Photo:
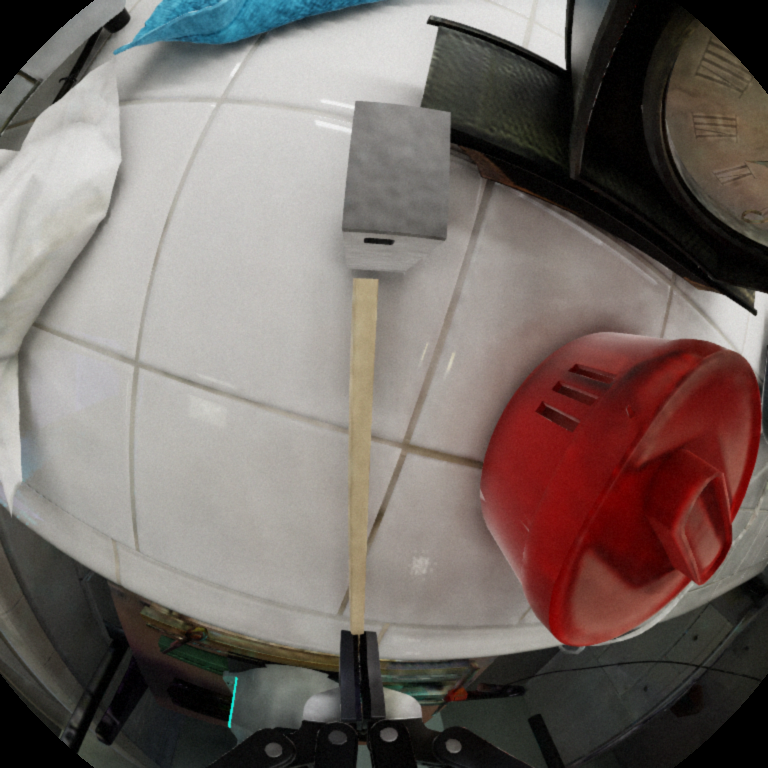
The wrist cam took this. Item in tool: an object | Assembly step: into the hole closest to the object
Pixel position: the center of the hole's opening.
[379, 241]
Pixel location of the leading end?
[365, 278]
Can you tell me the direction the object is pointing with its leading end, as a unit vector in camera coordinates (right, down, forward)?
[0.06, -0.94, -0.33]
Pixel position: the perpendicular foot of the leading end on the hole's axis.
[376, 280]
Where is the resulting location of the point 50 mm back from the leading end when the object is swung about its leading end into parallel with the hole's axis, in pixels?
[354, 511]
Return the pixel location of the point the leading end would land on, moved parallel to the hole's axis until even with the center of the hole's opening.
[368, 237]
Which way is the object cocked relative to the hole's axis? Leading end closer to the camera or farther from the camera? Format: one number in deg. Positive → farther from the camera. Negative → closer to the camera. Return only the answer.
-7
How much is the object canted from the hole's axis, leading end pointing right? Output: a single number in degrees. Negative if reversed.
-1
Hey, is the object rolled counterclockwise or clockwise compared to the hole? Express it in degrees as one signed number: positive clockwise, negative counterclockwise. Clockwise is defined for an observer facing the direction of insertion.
10
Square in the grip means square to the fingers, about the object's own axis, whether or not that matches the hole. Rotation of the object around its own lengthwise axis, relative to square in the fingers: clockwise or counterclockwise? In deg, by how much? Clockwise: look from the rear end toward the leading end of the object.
clockwise, 11 degrees
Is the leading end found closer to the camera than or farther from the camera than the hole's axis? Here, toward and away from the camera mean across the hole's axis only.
closer
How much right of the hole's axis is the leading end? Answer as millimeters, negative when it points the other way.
-2
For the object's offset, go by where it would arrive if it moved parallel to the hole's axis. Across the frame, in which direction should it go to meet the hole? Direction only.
right
